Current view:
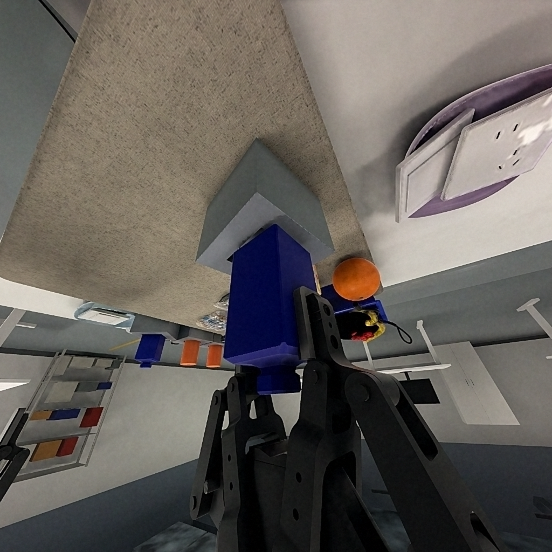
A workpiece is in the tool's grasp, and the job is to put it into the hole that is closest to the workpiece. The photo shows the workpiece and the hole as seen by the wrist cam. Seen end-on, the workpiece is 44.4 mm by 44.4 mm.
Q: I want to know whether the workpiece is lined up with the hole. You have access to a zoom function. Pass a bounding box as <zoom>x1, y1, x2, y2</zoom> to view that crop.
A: <zoom>100, 150, 440, 490</zoom>
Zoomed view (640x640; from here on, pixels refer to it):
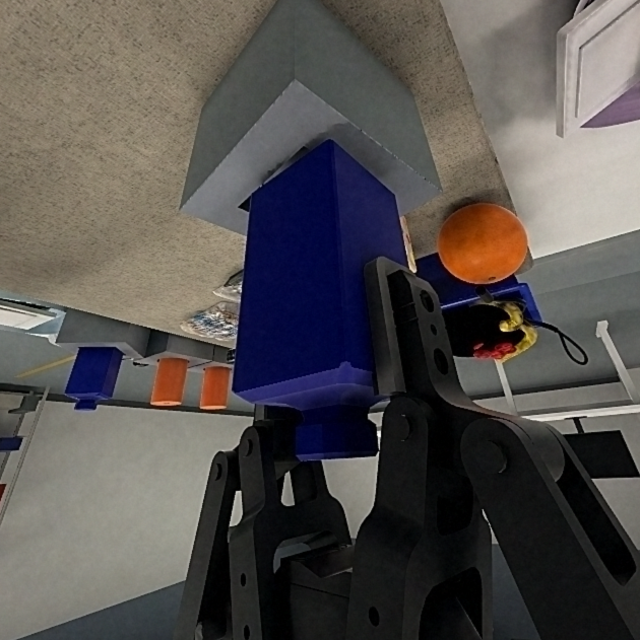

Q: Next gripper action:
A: Turn the workpiece 6° counterclockwise, as seen from its tail end. Shift the workpiece 6.1 mm left and 13.6 mm away from the camera. Then guide it straight in.

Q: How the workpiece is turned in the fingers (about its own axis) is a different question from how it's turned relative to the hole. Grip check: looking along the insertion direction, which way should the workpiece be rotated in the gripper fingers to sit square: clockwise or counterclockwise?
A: Counterclockwise

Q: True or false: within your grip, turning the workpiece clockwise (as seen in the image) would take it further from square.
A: True

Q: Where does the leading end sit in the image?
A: (324, 193)

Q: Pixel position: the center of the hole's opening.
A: (311, 201)

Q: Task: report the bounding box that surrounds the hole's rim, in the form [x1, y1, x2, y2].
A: [236, 145, 385, 241]

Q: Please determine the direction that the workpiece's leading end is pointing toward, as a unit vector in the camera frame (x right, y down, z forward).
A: [-0.05, -0.84, 0.55]

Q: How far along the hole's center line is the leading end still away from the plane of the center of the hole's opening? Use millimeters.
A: 6.8 mm

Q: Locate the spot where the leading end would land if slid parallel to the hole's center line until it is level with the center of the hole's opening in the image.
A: (323, 181)
